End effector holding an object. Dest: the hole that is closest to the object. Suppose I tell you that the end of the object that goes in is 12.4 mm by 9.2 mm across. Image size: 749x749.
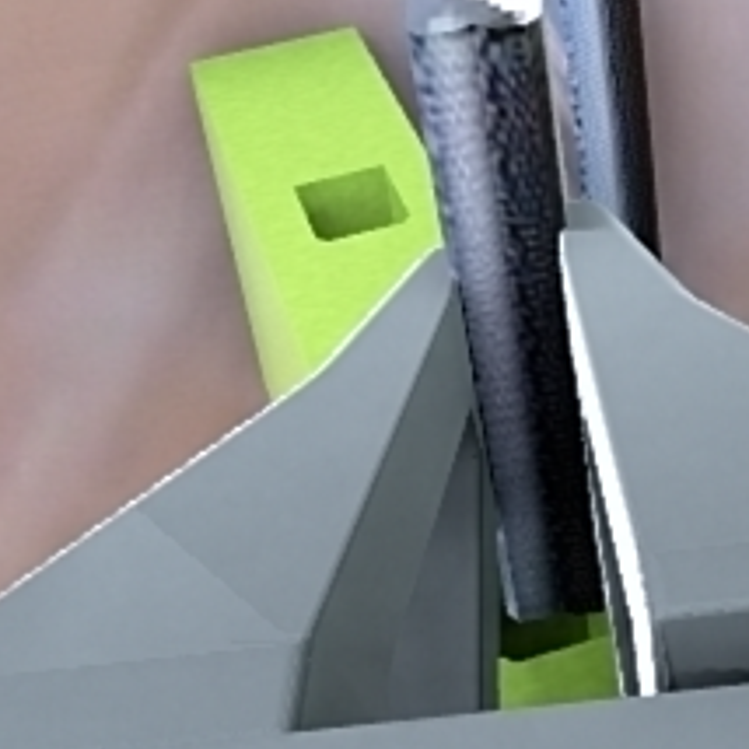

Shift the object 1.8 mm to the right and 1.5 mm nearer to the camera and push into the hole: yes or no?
No. That move goes the wrong way. Twist the object 16° anticlockwise, as seen from its rear end. Move the object 1.8 mm to the left and 1.5 mm nearer to the camera. Then slide it straight in.
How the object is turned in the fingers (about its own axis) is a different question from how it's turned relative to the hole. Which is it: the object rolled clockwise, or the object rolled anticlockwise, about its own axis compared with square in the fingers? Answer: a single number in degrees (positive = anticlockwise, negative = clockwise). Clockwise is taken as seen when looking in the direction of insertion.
0
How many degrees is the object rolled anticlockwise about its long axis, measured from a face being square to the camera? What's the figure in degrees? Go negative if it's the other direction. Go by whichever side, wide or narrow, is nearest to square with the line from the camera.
-4
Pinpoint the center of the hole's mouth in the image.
[541, 594]
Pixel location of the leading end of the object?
[559, 570]
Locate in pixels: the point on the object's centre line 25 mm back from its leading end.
[526, 346]
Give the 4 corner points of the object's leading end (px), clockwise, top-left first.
[506, 532], [607, 521], [614, 611], [508, 622]
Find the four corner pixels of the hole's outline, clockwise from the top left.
[458, 562], [576, 528], [629, 628], [504, 667]
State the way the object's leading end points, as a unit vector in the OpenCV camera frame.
[0.08, 0.78, 0.62]
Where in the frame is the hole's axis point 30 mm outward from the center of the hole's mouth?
[502, 315]
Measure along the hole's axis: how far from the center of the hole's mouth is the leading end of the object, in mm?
1.2 mm
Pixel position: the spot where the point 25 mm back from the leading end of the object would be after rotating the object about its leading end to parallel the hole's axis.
[528, 341]
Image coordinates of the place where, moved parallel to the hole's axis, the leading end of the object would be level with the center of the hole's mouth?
[560, 580]
